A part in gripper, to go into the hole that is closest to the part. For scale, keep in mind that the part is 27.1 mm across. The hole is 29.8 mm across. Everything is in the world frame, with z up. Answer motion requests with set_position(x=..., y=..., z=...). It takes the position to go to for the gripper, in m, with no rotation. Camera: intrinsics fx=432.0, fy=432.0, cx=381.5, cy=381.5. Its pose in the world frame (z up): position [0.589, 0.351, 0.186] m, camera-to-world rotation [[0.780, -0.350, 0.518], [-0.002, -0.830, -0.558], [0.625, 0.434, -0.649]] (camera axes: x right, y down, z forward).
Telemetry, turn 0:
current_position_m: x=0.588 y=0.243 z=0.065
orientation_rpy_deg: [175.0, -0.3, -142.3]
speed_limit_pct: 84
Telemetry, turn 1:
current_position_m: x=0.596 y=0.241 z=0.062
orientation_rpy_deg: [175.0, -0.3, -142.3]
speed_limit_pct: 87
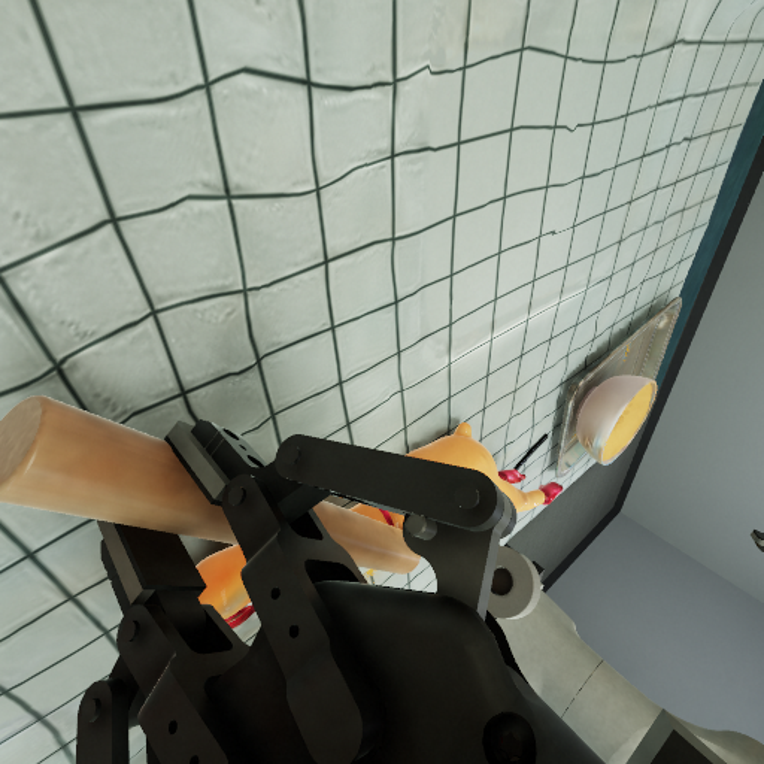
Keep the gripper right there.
set_position(x=0.596, y=0.241, z=0.062)
